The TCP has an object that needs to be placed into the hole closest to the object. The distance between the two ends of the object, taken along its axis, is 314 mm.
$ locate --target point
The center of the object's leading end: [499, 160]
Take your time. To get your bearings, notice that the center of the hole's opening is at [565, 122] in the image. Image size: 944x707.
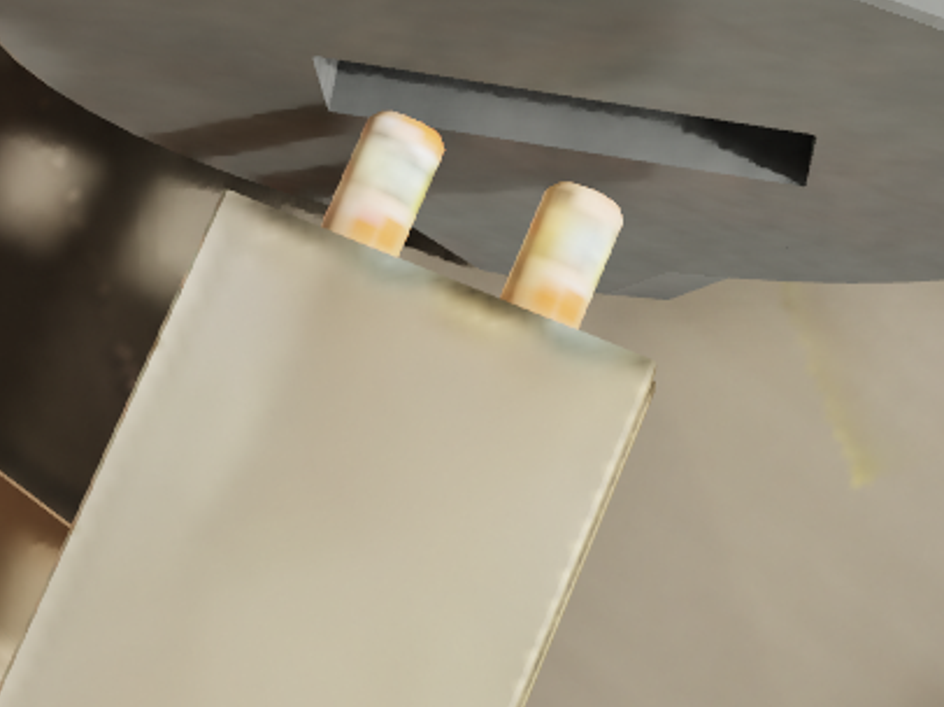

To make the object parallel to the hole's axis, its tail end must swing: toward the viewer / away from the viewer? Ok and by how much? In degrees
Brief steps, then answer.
If it were straight, the object would be seen about 75° from end-on
It's seen about 77° from end-on
Its tail end leans 77 - 75 = 2° away from the viewer, so its leading end points toward the viewer
So: Toward, 2°

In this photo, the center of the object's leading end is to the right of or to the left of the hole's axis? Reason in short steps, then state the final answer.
Leading end at [499, 160], hole at [565, 122]
Gap along the axis ≈ 4.9 mm
Pushed straight in, it lands at [507, 114]
Its miss has a component of 58.3 px to the left
Scale that way ≈ 9.89 px/mm
Offset = 58.3 / 9.89 = 5.9 mm
So: Left

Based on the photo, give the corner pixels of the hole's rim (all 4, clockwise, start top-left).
[311, 55], [817, 135], [805, 186], [328, 111]

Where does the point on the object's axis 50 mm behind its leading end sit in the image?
[300, 620]

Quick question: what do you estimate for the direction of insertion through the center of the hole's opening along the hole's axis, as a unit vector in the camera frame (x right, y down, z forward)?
[0.16, -0.96, 0.25]

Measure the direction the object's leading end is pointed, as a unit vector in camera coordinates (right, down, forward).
[0.38, -0.90, 0.23]

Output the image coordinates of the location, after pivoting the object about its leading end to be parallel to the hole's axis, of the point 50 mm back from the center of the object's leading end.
[411, 651]

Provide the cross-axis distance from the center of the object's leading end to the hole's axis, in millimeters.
5.9 mm

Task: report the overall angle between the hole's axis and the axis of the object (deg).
13°
